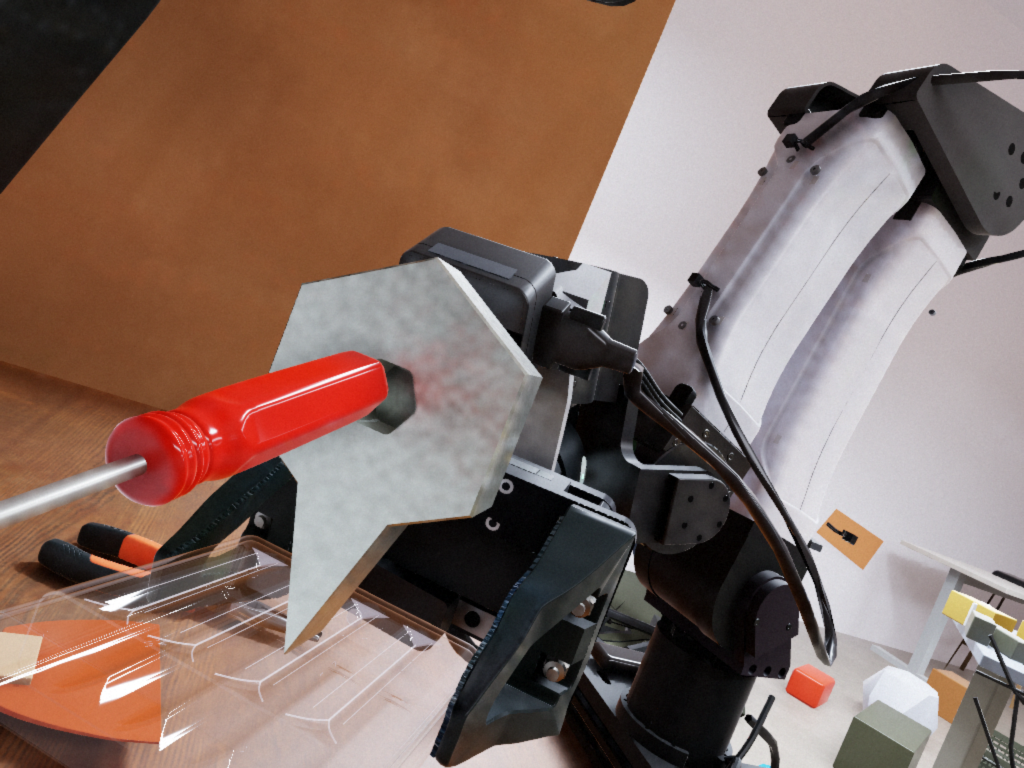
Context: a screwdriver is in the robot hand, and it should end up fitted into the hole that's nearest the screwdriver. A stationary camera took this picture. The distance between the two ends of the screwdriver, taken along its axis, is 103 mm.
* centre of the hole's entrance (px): x=382, y=396
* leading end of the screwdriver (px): x=364, y=380
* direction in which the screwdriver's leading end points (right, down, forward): [0.28, -0.18, 0.94]
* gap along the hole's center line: 10.3 mm
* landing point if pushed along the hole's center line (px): x=387, y=382
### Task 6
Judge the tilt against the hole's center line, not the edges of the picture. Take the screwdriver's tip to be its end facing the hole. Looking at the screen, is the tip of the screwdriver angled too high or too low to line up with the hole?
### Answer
Too high
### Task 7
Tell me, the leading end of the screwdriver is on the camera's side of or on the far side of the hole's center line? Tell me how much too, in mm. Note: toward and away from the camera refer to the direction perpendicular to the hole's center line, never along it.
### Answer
camera's side, 0.7 mm
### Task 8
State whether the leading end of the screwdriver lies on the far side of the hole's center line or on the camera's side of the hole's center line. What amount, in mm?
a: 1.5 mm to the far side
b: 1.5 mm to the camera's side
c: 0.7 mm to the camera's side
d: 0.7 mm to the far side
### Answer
c
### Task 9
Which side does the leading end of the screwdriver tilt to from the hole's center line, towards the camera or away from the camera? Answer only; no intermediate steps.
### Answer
towards
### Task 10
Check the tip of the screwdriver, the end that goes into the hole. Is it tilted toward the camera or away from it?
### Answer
Toward the camera
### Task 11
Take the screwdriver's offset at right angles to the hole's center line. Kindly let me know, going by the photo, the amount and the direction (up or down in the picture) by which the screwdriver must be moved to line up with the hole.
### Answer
Down, 2.7 mm
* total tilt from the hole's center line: 13°
